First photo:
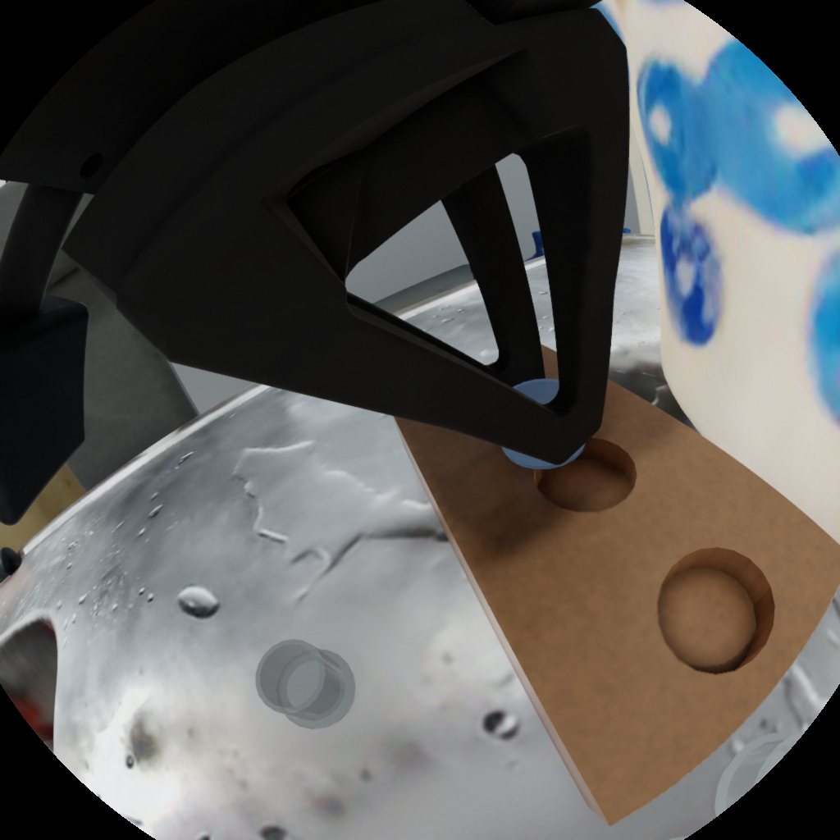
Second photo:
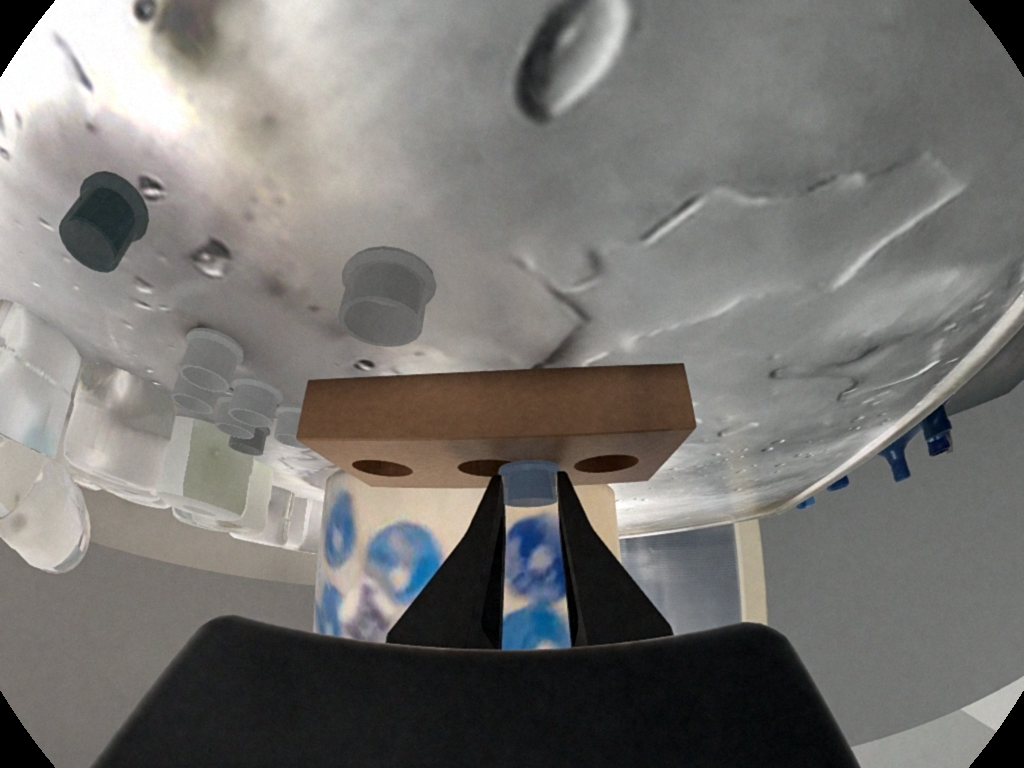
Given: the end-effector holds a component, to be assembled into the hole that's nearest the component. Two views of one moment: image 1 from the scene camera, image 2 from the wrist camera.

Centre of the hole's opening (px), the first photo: [585, 470]
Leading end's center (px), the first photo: [544, 440]
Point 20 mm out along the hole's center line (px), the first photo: [587, 398]
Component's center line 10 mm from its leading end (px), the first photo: [541, 408]
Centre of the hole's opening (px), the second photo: [490, 468]
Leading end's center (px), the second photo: [529, 468]
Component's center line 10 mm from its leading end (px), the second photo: [530, 494]
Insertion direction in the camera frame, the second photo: [0.00, -0.89, 0.46]
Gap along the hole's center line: 0.9 mm
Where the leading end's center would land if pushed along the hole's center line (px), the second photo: [529, 466]
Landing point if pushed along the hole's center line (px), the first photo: [544, 443]
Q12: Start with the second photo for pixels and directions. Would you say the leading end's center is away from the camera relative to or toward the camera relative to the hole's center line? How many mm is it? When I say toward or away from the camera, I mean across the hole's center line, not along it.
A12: 3.5 mm toward
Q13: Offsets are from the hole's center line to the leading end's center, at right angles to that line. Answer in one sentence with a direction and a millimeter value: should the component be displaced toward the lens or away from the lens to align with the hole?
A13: It should be displaced 3.5 mm away from the lens.
